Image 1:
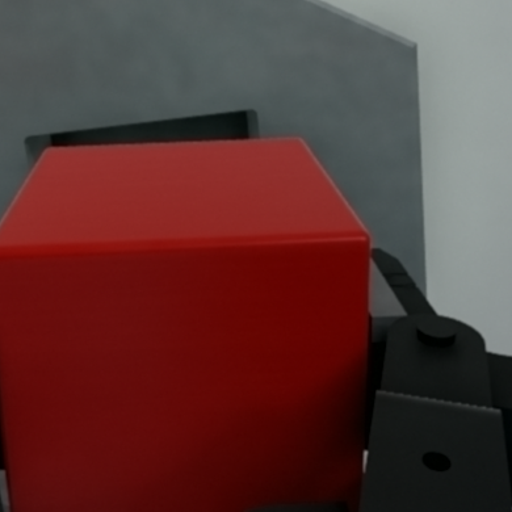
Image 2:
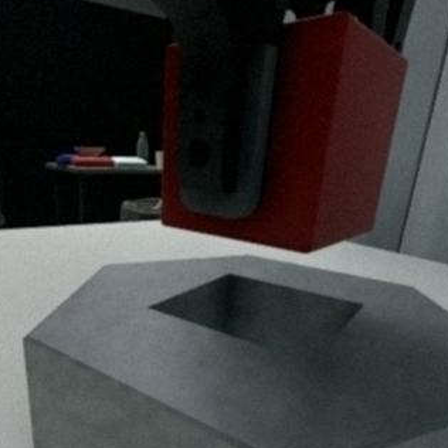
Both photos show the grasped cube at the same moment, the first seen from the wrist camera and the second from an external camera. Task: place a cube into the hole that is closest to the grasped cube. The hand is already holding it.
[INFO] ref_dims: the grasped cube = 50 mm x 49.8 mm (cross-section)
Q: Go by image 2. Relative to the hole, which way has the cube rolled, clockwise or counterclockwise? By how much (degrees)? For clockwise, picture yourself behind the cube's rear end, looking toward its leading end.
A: 5 deg clockwise
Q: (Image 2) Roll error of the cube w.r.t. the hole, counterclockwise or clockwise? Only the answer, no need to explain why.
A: Clockwise
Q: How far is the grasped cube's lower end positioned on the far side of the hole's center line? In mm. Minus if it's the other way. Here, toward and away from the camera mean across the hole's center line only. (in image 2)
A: 6
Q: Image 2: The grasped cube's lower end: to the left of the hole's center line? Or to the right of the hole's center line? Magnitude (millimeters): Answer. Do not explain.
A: 0 mm
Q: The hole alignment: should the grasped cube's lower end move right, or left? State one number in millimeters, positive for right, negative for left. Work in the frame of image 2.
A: 0
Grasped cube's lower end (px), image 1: (178, 260)
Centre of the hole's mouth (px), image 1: (155, 231)
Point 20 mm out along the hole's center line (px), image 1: (153, 267)
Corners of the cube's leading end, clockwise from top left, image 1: (44, 146), (302, 136), (301, 364), (63, 376)
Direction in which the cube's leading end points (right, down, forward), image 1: [-0.04, -0.25, 0.97]
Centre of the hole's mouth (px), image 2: (259, 305)
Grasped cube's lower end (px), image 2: (268, 229)
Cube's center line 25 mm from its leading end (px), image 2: (278, 147)
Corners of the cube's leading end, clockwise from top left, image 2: (159, 226), (244, 213), (373, 232), (308, 255)
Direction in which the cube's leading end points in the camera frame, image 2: [-0.04, 0.94, 0.34]
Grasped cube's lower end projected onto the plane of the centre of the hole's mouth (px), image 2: (259, 299)
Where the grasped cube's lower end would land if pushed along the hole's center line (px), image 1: (177, 217)
